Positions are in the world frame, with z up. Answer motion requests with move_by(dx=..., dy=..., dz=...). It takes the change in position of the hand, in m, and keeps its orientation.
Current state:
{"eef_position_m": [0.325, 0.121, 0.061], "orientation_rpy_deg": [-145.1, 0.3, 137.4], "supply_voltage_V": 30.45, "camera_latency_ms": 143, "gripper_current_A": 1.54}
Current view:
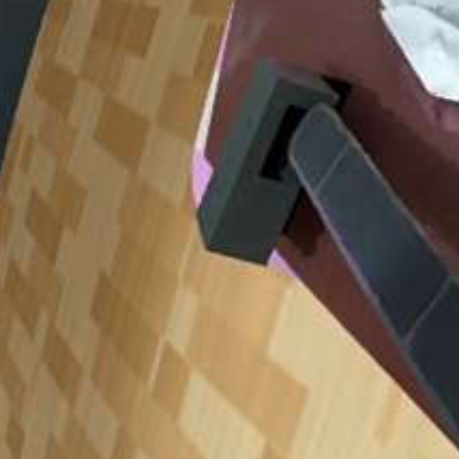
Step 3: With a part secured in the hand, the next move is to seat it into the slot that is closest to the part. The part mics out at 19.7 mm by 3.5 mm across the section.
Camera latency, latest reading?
143 ms

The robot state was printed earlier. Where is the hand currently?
[0.325, 0.121, 0.061]
